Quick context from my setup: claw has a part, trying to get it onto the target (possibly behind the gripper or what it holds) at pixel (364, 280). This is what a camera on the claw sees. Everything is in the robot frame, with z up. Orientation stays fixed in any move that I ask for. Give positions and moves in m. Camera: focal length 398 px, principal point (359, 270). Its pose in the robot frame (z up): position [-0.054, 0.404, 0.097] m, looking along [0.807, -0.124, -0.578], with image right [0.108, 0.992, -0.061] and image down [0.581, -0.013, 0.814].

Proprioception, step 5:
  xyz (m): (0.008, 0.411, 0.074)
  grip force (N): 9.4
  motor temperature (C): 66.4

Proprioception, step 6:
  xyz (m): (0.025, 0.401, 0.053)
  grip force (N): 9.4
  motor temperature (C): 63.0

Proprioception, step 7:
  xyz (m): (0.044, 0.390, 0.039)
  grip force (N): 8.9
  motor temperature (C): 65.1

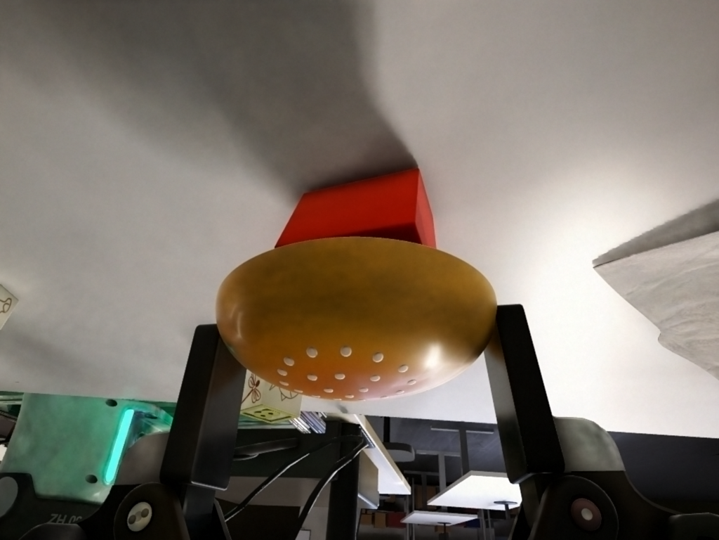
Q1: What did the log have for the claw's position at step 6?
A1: (0.025, 0.401, 0.053)
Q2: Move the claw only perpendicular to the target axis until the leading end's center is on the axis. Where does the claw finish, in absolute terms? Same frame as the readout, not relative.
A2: (0.045, 0.392, 0.039)
